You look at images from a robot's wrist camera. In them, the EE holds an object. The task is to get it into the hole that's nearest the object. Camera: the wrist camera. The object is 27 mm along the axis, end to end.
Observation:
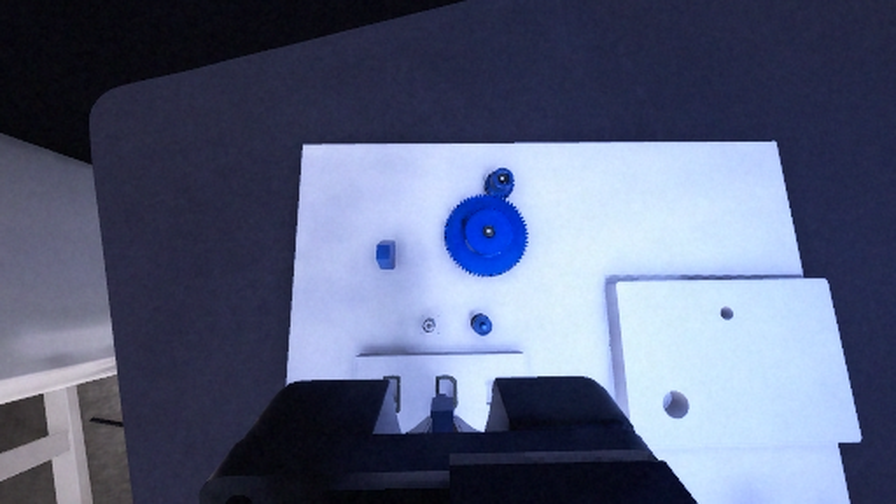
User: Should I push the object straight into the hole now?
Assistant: No. Shift the object 2.5 mm right and 1.6 mm towards the camera. Then push it straight in.
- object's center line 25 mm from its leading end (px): (442, 431)
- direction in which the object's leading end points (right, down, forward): [-0.02, 0.13, 0.99]
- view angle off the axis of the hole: 20.4 degrees

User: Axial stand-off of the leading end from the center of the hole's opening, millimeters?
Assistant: Hard to tell from this far: roughly 10 to 31 mm. A closer look would settle it.
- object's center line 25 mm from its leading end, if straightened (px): (442, 430)
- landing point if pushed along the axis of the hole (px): (442, 396)
